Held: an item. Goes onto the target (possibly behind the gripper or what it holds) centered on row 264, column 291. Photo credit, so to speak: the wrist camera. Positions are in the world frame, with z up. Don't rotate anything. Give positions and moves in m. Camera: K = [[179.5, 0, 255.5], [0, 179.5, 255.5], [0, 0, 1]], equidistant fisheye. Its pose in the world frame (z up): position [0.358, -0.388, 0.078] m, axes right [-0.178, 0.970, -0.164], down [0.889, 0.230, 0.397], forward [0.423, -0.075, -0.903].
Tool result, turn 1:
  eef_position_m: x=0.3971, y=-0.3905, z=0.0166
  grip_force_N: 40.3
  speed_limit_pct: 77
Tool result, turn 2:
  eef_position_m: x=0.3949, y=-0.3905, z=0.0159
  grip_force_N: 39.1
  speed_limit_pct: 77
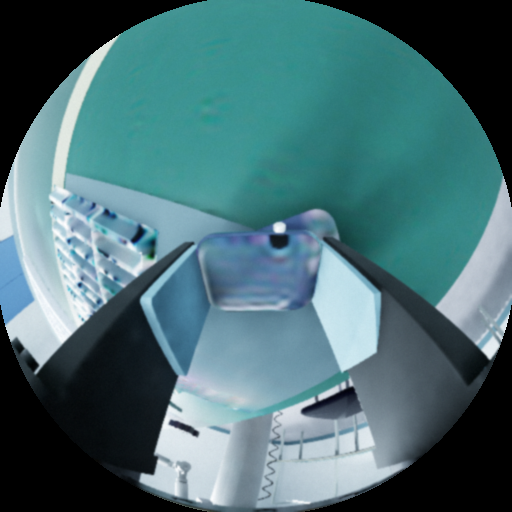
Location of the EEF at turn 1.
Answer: x=0.3971, y=-0.3905, z=0.0166
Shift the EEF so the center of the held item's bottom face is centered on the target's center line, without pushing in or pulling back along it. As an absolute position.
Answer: x=0.3942, y=-0.3779, z=0.0159
